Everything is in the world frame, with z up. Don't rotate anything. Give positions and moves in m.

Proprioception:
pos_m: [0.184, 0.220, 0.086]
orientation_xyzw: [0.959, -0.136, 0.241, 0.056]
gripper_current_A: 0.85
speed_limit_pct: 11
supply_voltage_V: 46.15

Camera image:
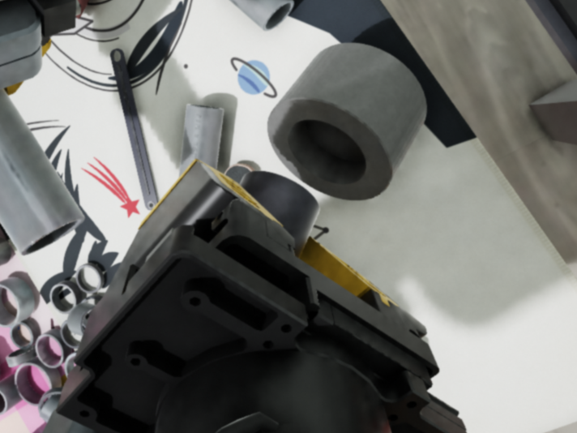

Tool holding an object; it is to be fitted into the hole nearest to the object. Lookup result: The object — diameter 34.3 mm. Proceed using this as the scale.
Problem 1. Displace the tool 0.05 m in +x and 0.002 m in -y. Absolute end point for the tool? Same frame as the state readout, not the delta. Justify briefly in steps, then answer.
Now at [0.184, 0.220, 0.086]
Move by [0.050, -0.002, 0.000]
x: 0.184 + 0.050 = 0.234
y: 0.220 - 0.002 = 0.218
z: 0.086 + 0.000 = 0.086
So: [0.234, 0.218, 0.086]
